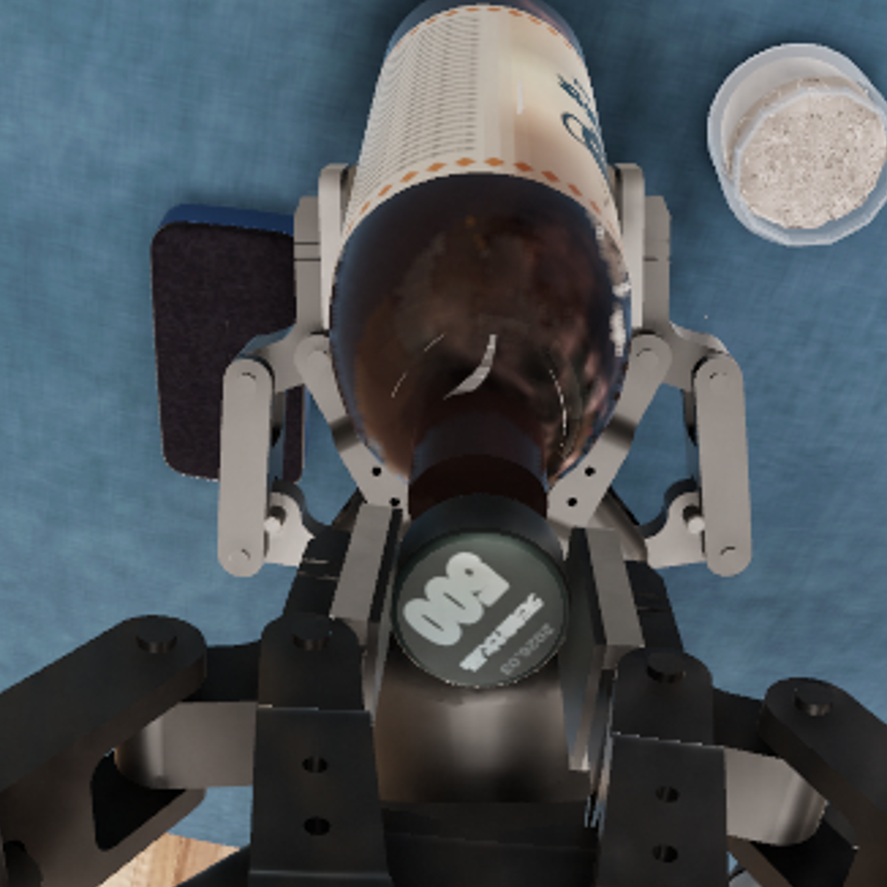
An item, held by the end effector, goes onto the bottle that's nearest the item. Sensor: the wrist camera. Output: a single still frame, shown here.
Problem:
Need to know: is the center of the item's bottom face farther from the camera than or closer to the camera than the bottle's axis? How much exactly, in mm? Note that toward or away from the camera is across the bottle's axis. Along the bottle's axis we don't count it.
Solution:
4.5 mm farther
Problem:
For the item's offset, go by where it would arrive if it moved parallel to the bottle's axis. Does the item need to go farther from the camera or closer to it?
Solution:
Closer to the camera, by 4.5 mm.
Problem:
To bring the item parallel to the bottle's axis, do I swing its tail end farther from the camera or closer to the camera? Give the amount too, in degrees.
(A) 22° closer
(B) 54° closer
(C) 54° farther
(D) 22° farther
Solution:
D
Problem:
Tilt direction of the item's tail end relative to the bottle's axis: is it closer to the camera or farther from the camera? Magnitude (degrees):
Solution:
22° closer
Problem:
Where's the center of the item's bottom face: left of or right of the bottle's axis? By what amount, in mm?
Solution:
0.6 mm right
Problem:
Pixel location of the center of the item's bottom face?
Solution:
(480, 570)
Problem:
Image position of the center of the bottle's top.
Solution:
(477, 506)
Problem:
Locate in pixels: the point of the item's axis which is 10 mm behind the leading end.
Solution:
(480, 597)
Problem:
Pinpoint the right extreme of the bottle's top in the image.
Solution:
(549, 507)
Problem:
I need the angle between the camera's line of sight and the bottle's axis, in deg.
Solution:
44
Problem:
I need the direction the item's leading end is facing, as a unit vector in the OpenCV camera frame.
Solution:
[-0.01, -0.08, 1.00]
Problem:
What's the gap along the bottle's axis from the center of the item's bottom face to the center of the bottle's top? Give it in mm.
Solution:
10.7 mm
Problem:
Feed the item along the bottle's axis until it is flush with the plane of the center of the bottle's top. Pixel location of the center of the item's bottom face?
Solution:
(481, 525)
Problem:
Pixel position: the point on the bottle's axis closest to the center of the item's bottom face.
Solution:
(477, 552)
